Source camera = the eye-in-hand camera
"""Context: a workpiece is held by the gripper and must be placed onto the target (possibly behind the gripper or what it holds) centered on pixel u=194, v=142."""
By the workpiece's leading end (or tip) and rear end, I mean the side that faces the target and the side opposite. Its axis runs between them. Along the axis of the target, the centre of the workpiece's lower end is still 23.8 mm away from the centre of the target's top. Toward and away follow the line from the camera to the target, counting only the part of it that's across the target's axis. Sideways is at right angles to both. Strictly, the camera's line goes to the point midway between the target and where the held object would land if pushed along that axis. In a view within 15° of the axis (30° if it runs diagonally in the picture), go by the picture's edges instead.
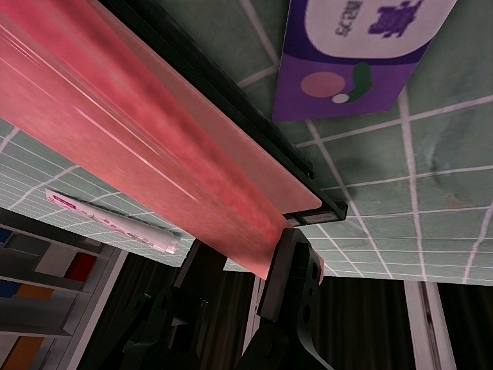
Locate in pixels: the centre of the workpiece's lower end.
(201, 178)
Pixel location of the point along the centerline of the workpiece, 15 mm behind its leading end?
(186, 210)
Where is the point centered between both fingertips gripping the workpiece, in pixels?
(251, 242)
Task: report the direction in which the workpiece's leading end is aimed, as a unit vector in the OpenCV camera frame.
[0.29, -0.82, 0.49]
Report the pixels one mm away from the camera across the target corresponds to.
1.2
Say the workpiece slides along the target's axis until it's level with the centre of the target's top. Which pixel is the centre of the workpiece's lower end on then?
(216, 135)
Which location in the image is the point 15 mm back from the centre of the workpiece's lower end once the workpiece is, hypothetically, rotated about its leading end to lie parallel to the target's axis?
(190, 211)
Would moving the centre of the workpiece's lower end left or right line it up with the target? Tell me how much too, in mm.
Left, 8.5 mm
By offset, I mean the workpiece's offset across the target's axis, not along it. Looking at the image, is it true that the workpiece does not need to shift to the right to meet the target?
Yes
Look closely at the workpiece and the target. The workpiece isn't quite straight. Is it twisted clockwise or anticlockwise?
clockwise
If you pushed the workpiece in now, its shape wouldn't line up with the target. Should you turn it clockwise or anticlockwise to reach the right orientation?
Turn it anticlockwise.
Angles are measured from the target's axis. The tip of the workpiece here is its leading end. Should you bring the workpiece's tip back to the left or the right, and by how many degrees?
The left, 6°
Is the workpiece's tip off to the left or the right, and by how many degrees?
The right, 6°
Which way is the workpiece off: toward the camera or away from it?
Toward the camera, 11.1 mm.
